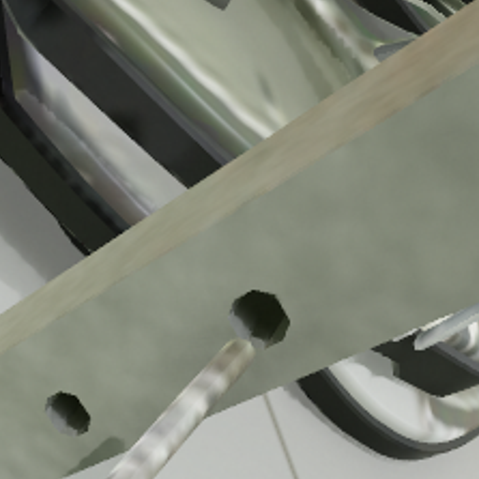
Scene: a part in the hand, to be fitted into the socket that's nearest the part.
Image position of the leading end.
(240, 352)

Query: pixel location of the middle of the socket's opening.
(258, 320)

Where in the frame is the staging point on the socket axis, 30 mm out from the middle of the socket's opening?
(170, 451)

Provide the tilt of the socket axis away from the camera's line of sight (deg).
31

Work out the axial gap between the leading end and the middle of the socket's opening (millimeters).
13.2

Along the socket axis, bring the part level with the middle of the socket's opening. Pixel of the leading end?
(275, 298)

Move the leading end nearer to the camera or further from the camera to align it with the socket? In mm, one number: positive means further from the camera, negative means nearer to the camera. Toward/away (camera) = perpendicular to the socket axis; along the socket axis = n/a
3.6

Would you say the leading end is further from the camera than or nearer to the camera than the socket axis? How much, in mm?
3.6 mm nearer

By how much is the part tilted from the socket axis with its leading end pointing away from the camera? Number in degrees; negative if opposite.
-1

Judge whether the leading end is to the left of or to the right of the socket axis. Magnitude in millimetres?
0.3 mm right

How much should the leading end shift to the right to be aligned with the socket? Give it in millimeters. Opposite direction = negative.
-0.3

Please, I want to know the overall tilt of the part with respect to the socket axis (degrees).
1
